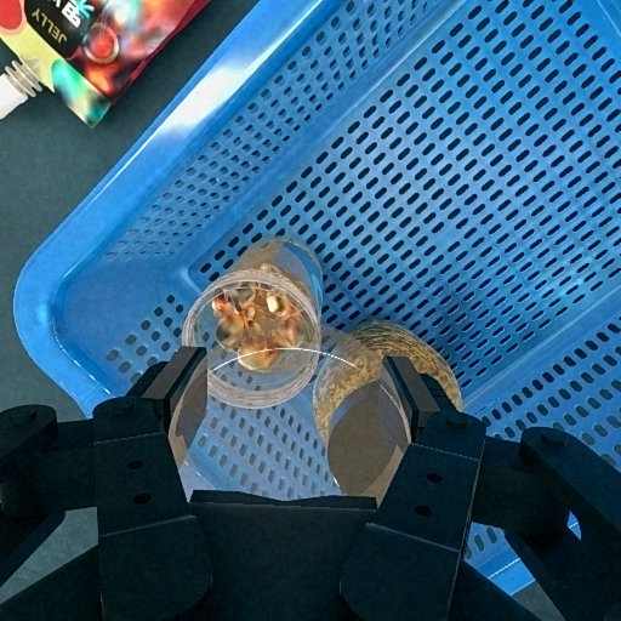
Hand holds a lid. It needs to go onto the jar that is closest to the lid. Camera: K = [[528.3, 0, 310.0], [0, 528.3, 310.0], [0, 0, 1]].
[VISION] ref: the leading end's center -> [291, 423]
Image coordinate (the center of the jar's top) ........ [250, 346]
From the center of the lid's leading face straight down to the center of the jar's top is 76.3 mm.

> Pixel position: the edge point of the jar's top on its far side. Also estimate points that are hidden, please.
[233, 406]

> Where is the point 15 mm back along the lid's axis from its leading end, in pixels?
[289, 457]

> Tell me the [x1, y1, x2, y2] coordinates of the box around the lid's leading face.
[181, 319, 400, 515]

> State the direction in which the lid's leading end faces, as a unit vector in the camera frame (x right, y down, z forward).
[-0.01, -0.30, 0.95]

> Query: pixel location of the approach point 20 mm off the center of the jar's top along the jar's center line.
[241, 366]

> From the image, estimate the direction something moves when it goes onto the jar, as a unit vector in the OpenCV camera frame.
[0.04, -0.29, 0.96]

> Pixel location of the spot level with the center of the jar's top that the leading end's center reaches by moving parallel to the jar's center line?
[306, 326]

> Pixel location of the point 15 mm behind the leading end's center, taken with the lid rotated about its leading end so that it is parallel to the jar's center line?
[286, 457]

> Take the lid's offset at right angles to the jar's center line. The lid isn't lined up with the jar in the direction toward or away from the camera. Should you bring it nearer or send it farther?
Farther
